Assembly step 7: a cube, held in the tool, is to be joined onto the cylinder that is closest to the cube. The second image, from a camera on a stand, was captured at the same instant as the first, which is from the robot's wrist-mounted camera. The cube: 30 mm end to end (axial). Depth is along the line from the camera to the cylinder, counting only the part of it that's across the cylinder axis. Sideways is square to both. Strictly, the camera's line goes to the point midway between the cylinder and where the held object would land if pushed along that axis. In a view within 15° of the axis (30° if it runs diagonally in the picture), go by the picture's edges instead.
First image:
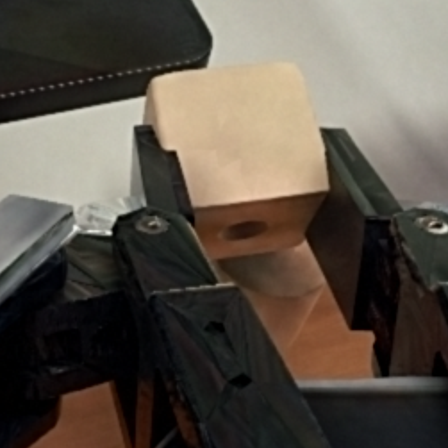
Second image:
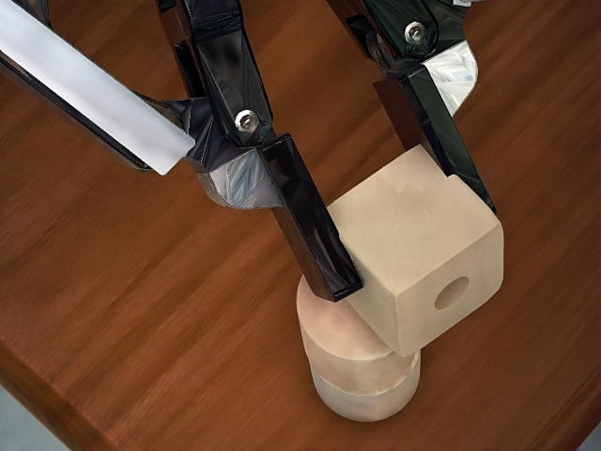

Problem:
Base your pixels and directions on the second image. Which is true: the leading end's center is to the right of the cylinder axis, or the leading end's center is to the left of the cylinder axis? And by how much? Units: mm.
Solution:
right, 13 mm
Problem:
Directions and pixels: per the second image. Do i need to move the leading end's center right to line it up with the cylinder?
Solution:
no
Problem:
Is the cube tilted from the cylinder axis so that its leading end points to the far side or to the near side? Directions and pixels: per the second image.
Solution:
near side
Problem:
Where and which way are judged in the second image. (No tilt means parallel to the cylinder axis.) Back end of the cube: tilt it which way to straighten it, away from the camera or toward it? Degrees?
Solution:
Toward the camera, 13°
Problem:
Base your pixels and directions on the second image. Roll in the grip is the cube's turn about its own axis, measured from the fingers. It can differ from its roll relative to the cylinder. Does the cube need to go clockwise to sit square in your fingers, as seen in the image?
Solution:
Yes
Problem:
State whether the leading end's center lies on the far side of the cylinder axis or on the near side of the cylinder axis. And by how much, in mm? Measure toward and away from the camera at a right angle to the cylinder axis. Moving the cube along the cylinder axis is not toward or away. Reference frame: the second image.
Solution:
far side, 2 mm
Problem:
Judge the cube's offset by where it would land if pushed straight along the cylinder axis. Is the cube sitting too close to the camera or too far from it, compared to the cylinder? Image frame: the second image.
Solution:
Too far
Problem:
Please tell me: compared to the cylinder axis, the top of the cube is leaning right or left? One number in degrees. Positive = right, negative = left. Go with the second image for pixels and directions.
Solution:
-4
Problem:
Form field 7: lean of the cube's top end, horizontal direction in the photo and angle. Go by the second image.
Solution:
Left, 4°
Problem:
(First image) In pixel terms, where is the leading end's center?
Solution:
(218, 194)
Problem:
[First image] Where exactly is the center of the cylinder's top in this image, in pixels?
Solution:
(271, 236)
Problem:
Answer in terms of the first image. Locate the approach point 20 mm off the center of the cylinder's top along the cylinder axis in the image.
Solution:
(293, 179)
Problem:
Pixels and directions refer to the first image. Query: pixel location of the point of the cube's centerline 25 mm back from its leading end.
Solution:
(236, 142)
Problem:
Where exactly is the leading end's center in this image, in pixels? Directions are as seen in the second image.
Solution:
(415, 285)
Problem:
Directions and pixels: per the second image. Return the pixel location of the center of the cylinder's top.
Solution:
(358, 299)
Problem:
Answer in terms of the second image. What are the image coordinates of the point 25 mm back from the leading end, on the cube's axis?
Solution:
(410, 227)
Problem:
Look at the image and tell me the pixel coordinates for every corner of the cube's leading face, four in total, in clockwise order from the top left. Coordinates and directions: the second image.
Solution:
(327, 281), (427, 211), (504, 289), (402, 363)
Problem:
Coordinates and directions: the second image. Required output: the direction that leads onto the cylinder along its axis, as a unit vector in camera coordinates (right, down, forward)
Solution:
[0.04, 0.33, 0.94]
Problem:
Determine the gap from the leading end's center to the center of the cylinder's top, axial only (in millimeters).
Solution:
7 mm
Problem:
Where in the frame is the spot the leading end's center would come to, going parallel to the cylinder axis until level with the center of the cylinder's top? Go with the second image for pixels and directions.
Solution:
(414, 294)
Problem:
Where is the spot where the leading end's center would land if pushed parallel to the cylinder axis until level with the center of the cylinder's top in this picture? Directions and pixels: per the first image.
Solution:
(212, 212)
